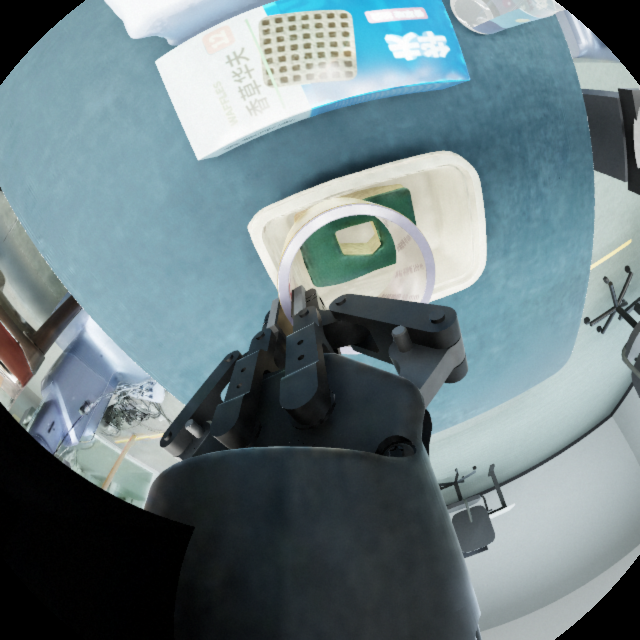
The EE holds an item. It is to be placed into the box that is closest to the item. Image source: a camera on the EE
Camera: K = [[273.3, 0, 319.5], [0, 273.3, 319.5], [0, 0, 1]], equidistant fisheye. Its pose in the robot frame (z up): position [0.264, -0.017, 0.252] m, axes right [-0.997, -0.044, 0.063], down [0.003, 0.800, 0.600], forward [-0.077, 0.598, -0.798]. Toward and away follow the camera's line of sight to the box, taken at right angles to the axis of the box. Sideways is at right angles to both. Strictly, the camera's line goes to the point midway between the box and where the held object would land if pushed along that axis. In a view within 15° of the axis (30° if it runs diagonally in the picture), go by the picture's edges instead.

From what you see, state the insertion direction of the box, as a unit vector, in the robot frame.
[0.00, 0.00, -1.00]
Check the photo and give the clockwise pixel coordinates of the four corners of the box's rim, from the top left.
(254,225), (468,159), (479,278), (310,335)
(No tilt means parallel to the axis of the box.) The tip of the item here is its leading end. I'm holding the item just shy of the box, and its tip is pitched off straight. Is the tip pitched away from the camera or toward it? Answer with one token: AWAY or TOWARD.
AWAY
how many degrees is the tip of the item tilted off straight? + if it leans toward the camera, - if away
-7°
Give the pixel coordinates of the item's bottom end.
(344,259)
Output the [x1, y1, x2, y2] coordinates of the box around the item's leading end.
[282, 197, 403, 315]
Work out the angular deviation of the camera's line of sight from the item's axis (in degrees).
18°
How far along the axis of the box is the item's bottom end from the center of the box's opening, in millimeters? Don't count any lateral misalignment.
12.4 mm
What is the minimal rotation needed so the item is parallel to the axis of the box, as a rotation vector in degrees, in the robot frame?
[-9, 0, 0]
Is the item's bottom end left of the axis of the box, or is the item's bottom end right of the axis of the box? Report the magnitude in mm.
Left, 30.3 mm
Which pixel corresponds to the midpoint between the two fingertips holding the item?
(295,309)
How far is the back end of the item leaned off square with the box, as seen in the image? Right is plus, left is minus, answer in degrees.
5°
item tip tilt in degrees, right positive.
-5
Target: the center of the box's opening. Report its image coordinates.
(385,251)
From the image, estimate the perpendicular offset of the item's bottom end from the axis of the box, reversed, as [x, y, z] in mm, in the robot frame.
[-34.0, -3.0, 0.0]
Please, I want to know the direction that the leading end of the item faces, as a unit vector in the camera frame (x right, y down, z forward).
[-0.07, -0.47, 0.88]
